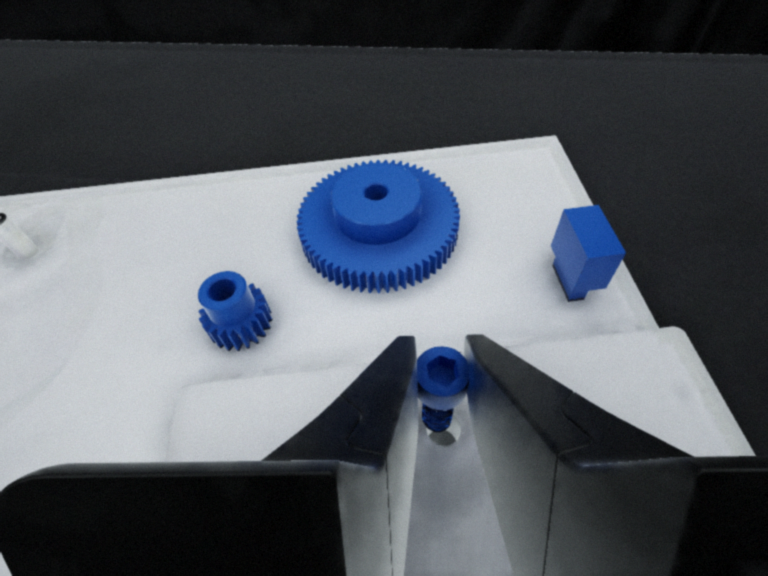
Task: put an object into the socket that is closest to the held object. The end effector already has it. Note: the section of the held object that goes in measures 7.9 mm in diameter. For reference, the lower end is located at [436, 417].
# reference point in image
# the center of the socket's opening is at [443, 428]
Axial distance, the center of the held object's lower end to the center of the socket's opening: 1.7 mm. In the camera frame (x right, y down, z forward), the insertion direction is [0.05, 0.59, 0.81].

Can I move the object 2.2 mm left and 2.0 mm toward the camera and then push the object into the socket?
No. That move goes the wrong way. Shift the object 2.2 mm right and 2.0 mm toward the camera. Then push it straight in.
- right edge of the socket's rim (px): [460, 431]
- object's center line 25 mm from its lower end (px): [441, 375]
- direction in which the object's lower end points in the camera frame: [0.05, 0.60, 0.80]
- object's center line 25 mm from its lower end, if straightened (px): [441, 376]
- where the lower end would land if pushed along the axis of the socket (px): [436, 420]
